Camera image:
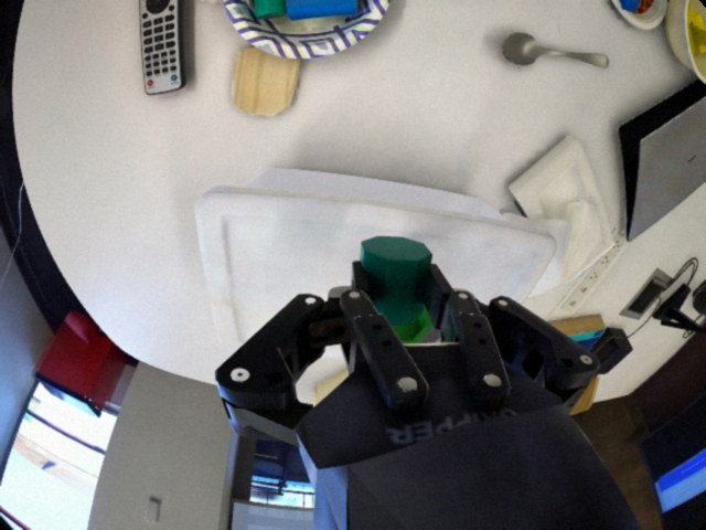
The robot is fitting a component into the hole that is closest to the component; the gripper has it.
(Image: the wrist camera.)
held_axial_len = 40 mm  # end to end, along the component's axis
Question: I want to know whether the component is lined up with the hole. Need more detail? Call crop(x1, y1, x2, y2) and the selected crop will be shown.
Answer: crop(300, 220, 470, 390)
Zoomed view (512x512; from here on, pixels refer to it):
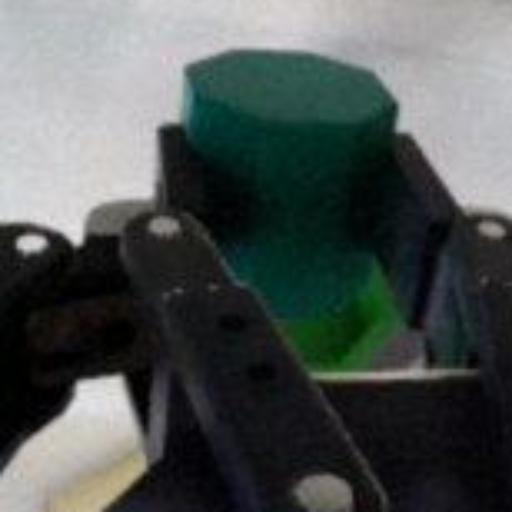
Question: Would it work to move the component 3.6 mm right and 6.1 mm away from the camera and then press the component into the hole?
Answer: Not yet. Tilt the component's rear end 15° towards the camera, pivoting on its leading end. Then make that move, and guide it straight in.
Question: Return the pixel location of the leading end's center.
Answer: (269, 267)
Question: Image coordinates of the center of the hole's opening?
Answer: (284, 293)
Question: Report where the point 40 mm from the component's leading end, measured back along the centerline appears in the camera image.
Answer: (291, 81)
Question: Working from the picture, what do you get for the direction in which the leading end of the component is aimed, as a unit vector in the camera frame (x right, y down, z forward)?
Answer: [-0.05, 0.91, 0.41]
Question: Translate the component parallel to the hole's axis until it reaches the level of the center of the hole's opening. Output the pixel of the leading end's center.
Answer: (265, 313)
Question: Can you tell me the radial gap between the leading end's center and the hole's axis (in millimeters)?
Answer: 7.1 mm
